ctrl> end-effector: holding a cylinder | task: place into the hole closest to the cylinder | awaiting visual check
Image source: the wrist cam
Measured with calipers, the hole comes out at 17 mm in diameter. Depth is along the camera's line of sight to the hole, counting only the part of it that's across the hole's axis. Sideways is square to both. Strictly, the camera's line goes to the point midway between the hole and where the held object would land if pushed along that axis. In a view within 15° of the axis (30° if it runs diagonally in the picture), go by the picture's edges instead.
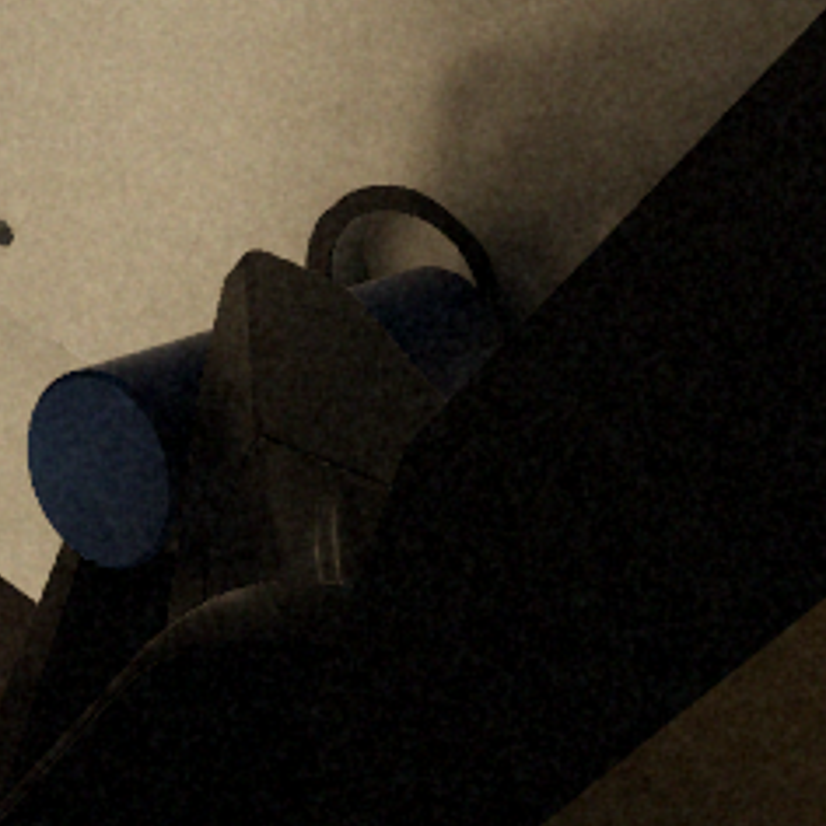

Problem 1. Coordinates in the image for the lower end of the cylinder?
[438, 345]

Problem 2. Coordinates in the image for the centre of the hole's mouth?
[401, 290]

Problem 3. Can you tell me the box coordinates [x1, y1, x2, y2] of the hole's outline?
[326, 210, 478, 366]

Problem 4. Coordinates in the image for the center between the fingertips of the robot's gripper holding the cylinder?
[230, 363]

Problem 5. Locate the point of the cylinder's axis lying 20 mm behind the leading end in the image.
[317, 390]

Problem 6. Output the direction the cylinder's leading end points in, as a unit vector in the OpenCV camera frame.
[0.59, -0.17, 0.79]

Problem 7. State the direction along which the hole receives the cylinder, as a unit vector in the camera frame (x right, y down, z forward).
[0.48, -0.40, 0.78]

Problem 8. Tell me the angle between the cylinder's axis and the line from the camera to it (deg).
35°

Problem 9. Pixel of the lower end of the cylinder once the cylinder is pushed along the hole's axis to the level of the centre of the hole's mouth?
[457, 327]

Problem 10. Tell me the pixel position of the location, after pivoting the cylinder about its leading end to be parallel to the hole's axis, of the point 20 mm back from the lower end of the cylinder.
[341, 440]

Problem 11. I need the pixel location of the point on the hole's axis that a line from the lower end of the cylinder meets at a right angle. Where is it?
[381, 307]

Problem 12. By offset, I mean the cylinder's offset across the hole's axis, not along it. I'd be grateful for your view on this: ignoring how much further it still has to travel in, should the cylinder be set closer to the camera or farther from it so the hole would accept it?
farther

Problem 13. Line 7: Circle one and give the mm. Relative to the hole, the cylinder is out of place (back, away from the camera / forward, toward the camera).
Forward, toward the camera, 2.0 mm

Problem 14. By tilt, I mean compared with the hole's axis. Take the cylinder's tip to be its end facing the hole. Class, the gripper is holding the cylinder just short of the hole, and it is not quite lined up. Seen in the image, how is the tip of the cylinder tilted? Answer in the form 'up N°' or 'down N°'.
down 14°

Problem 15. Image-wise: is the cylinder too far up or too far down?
Too far down

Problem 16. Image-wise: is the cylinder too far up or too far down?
Too far down
